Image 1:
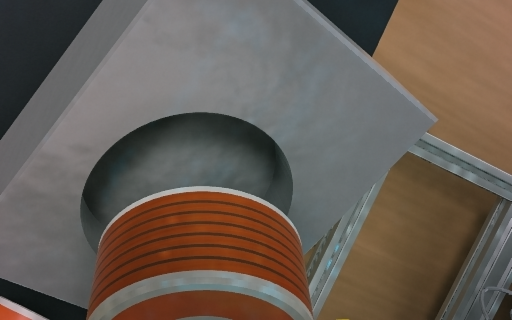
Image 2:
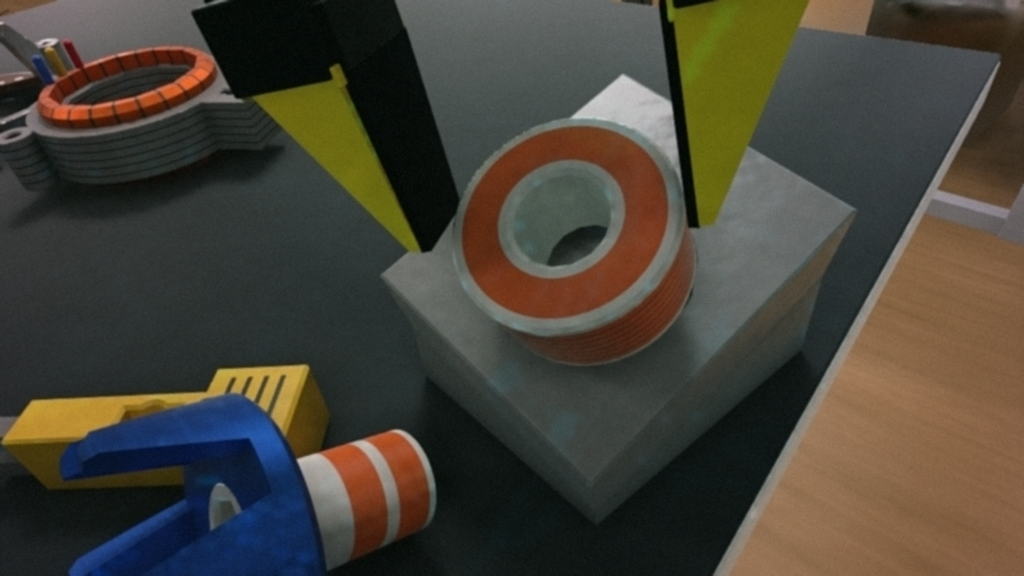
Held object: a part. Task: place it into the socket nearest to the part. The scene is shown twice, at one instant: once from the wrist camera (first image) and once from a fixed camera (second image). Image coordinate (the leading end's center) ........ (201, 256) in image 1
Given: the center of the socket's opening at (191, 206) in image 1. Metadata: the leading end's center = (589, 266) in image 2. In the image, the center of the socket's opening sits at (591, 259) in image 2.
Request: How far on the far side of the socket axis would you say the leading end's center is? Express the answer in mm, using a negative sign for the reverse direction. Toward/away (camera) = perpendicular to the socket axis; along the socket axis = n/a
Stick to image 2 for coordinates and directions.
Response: -7.1
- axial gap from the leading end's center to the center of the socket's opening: 8.9 mm
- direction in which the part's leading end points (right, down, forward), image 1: [-0.07, -0.66, 0.75]
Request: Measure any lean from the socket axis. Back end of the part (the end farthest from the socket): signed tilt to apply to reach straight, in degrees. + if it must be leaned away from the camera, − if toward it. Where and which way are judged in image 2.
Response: 6°
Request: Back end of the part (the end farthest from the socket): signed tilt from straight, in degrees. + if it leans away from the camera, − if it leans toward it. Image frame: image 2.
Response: -6°
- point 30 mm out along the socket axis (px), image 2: (584, 178)
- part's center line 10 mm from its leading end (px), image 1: (201, 294)
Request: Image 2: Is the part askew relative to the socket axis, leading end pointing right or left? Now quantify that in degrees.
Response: 12° right
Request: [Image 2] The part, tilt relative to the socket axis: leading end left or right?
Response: right
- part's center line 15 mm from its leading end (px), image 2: (571, 236)
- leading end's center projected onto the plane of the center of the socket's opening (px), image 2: (591, 286)
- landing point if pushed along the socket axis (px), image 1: (194, 230)
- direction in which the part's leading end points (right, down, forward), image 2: [0.35, 0.36, 0.87]
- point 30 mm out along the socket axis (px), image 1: (219, 304)
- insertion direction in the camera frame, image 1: [-0.26, -0.54, 0.80]
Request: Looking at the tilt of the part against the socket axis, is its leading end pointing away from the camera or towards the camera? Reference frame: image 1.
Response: towards
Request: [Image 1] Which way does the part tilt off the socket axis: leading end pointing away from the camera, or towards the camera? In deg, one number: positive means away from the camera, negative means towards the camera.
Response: -6
